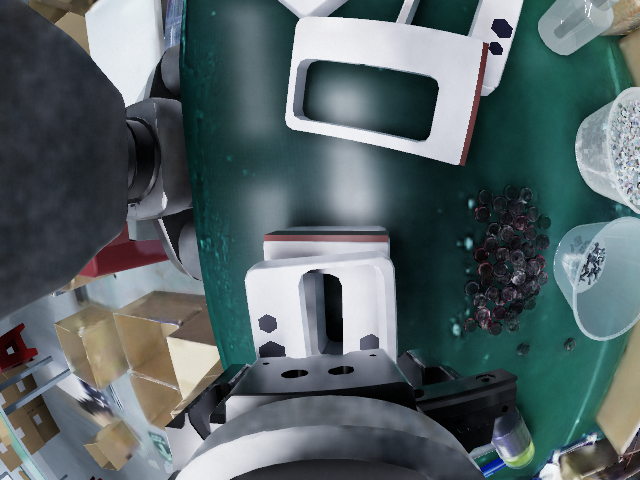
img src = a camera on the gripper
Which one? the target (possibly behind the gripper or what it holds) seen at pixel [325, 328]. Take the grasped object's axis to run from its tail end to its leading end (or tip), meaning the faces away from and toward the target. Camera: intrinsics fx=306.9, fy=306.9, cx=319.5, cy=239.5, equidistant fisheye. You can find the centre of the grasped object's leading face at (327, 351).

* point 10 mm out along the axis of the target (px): (321, 336)
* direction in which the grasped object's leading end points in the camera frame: [0.01, -0.12, 0.99]
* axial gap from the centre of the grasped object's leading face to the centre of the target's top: 12 mm
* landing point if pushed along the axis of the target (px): (332, 339)
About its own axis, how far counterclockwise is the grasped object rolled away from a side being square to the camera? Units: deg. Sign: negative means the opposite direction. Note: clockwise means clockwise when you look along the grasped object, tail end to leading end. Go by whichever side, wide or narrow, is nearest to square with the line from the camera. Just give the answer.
+3
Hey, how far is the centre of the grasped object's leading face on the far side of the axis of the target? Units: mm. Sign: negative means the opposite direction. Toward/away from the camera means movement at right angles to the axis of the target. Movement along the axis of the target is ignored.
+5
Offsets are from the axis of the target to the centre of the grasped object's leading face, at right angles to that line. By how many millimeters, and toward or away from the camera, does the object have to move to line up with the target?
5 mm toward the camera.
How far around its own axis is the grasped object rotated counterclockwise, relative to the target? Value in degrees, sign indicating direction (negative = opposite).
+4
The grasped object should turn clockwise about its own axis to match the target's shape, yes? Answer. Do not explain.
yes
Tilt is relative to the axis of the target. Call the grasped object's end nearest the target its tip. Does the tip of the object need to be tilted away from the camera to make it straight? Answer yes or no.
no
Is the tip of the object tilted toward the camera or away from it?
away
